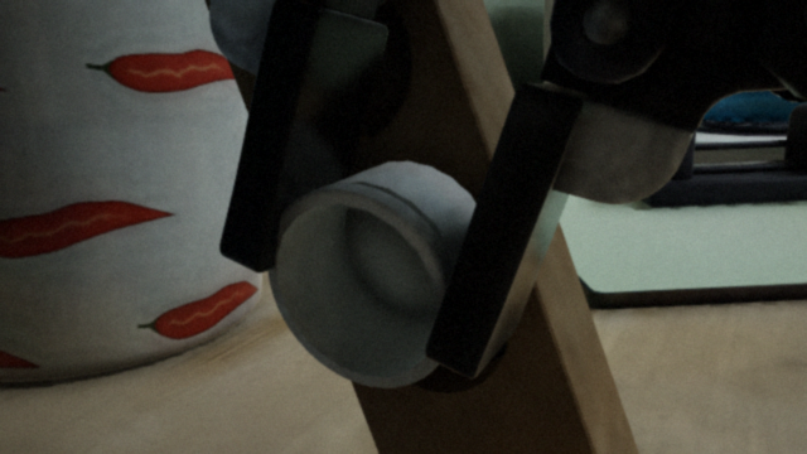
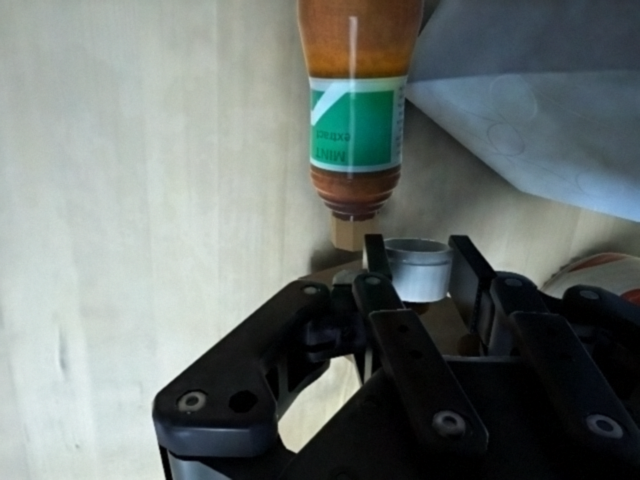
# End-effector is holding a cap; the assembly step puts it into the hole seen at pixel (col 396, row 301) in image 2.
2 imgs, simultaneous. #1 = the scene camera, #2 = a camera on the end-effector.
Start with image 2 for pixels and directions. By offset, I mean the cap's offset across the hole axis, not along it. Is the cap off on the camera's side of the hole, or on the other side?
the camera's side
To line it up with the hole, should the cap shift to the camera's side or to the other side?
the other side
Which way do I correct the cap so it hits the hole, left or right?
left
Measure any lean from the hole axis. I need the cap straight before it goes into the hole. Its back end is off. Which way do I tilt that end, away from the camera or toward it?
Toward the camera.
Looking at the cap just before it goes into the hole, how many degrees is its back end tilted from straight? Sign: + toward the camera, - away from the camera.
-8°
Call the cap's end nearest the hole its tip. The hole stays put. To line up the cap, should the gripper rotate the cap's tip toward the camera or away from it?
Rotate the tip 8° away from the camera.
